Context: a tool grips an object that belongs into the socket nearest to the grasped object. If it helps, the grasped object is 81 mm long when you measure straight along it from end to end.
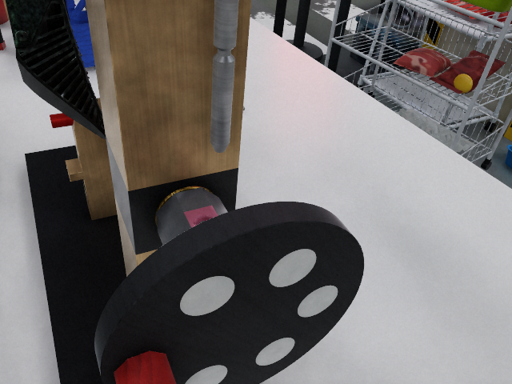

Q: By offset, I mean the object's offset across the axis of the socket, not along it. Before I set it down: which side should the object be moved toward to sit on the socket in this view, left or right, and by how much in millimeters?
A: Left, 3.8 millimeters
